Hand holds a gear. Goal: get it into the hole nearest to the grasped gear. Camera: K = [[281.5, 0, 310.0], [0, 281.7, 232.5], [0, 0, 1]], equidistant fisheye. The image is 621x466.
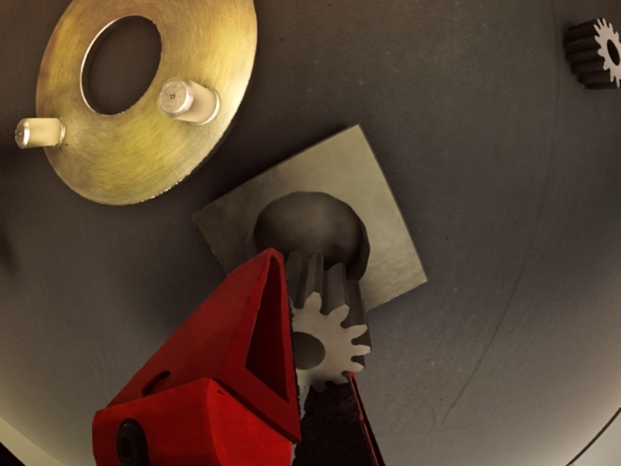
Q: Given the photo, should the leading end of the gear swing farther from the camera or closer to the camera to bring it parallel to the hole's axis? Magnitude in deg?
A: 3° farther
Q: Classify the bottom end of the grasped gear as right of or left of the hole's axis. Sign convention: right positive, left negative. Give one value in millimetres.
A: -0.2
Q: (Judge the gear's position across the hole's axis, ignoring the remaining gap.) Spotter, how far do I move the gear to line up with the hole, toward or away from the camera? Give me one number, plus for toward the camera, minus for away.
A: +17.4 mm
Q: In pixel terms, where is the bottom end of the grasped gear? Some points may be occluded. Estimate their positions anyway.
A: (304, 303)
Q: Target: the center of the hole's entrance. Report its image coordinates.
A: (307, 253)
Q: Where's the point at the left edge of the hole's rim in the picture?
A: (245, 250)
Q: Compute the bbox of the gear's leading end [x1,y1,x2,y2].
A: [248, 250, 362, 345]
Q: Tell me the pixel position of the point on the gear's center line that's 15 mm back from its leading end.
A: (301, 329)
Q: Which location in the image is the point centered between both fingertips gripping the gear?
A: (308, 310)
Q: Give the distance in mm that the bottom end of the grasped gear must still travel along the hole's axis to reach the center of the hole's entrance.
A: 5.3 mm
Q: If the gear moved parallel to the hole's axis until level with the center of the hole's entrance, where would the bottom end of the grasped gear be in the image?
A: (305, 295)
